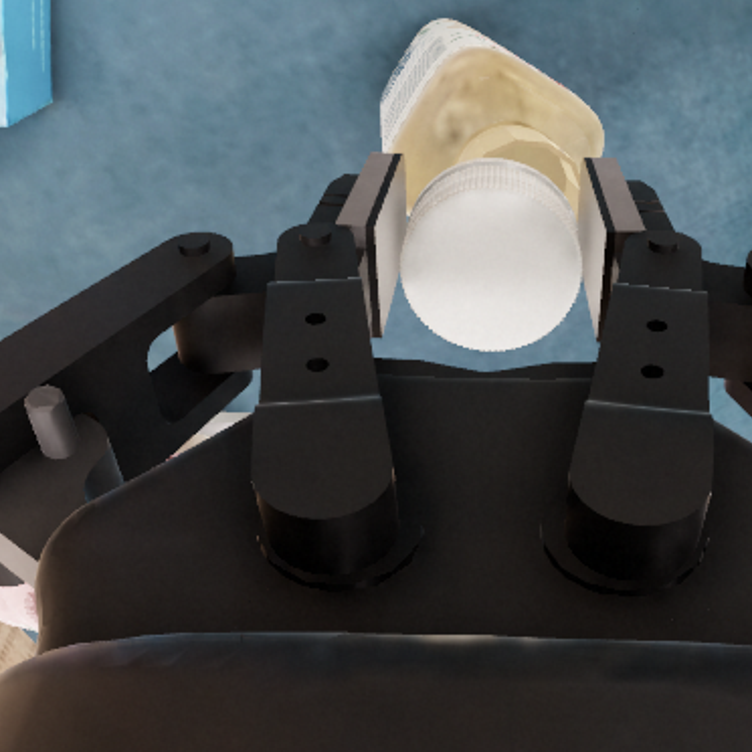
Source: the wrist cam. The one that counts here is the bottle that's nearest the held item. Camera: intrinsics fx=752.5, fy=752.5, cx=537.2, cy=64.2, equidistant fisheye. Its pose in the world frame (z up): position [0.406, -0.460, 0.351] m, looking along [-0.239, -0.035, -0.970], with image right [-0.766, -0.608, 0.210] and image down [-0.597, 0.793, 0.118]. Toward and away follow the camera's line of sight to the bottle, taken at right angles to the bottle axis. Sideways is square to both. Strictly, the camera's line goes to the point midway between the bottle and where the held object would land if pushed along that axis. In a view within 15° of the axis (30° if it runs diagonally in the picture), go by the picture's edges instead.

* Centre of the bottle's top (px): (524, 201)
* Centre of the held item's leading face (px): (491, 240)
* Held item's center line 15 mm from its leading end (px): (491, 266)
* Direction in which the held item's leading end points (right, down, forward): [-0.05, -0.12, 0.99]
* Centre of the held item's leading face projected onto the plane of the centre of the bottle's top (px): (477, 208)
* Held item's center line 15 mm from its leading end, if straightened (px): (503, 265)
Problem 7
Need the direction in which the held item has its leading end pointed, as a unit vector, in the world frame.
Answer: [-0.13, -0.10, -0.99]
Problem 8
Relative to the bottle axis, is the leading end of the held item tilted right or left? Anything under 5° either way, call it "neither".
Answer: Right
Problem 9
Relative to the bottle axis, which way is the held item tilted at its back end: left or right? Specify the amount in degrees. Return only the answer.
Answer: Left, 8.2°
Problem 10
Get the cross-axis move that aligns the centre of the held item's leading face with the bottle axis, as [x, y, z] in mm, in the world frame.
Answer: [-8.7, -8.3, 0.0]
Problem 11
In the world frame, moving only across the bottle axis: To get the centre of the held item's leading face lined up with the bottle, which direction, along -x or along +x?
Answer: -x
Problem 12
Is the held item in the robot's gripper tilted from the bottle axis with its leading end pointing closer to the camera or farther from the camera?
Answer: Farther
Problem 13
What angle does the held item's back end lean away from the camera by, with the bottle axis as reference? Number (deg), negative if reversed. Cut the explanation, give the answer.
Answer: -4.4
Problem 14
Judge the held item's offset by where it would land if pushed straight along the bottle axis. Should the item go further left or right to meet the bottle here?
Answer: right
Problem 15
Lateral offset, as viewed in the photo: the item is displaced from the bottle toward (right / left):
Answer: Left
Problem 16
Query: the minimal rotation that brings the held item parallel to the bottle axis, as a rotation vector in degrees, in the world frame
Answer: [6, -7, 0]
